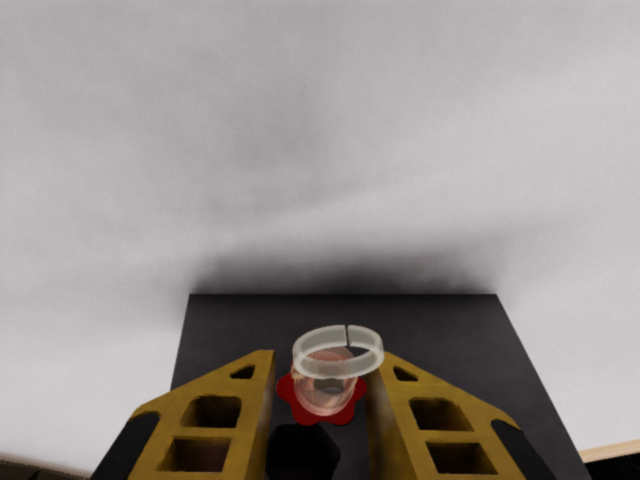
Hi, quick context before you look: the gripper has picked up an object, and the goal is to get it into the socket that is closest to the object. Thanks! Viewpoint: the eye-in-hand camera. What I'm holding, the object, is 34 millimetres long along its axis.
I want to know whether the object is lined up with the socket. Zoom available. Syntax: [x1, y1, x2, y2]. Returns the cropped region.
[230, 210, 500, 480]
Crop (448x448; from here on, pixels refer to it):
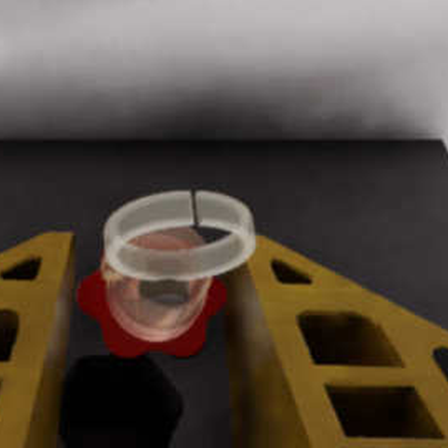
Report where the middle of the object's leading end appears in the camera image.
(150, 300)
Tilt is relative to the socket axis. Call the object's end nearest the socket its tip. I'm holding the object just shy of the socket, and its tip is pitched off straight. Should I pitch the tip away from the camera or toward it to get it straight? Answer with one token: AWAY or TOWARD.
TOWARD
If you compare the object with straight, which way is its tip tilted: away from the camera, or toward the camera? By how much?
Away from the camera, 9 degrees
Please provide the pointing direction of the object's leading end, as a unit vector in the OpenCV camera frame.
[-0.17, 0.63, 0.76]
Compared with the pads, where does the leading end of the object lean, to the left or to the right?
Left
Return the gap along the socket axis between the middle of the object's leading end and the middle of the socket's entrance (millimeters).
27.6 mm
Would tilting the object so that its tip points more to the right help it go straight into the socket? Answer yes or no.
yes
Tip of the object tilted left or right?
Left
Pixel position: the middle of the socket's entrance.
(115, 407)
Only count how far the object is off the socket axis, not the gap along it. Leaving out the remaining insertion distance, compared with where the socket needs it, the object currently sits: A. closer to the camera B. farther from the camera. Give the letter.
B
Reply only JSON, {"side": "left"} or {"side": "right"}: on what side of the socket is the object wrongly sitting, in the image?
{"side": "right"}
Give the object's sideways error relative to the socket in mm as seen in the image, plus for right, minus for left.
+3.0 mm
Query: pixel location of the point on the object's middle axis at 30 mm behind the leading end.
(189, 219)
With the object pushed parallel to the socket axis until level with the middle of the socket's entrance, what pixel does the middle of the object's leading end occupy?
(137, 374)
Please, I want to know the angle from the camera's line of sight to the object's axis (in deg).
22 degrees
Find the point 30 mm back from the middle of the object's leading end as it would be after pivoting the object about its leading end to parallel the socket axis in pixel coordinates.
(170, 187)
